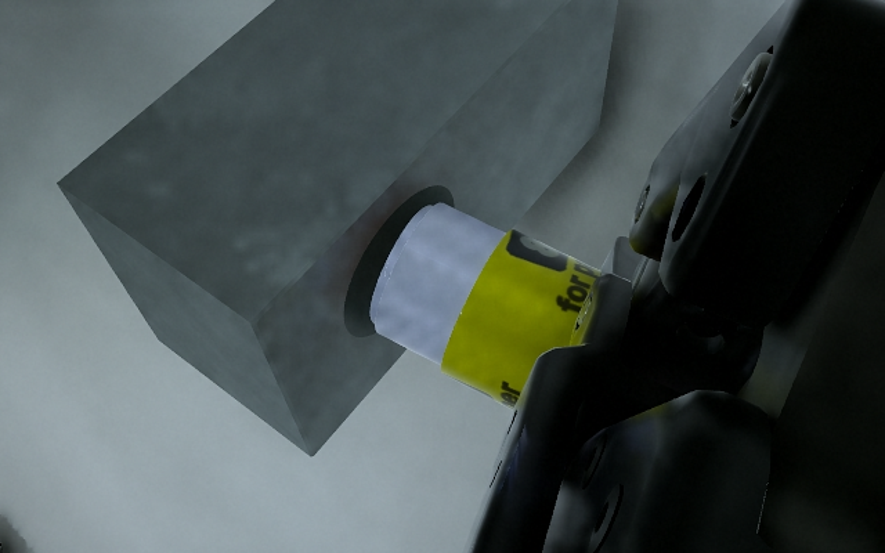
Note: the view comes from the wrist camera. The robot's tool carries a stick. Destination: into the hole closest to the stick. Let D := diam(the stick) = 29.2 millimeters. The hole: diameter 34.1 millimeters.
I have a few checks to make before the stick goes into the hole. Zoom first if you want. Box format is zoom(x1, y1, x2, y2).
zoom(210, 10, 670, 470)
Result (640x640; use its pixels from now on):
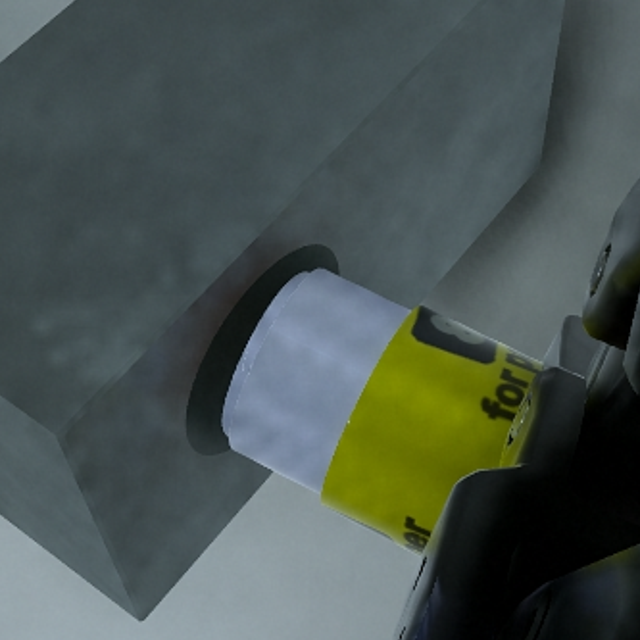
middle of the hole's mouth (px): (266, 352)
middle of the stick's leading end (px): (265, 352)
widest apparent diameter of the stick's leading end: 184 px
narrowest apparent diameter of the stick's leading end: 41 px
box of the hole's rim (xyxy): [185, 244, 339, 455]
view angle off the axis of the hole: 67°
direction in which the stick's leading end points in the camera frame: [-0.88, -0.44, 0.17]
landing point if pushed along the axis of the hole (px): (241, 337)
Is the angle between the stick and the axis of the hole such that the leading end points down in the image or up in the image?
down
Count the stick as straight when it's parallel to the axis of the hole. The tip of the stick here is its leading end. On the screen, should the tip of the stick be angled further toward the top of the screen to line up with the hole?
Yes
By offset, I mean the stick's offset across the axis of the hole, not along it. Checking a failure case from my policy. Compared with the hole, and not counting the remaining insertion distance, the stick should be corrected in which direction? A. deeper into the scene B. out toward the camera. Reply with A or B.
A
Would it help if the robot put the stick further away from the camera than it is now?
Yes
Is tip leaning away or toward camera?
toward
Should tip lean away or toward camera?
away
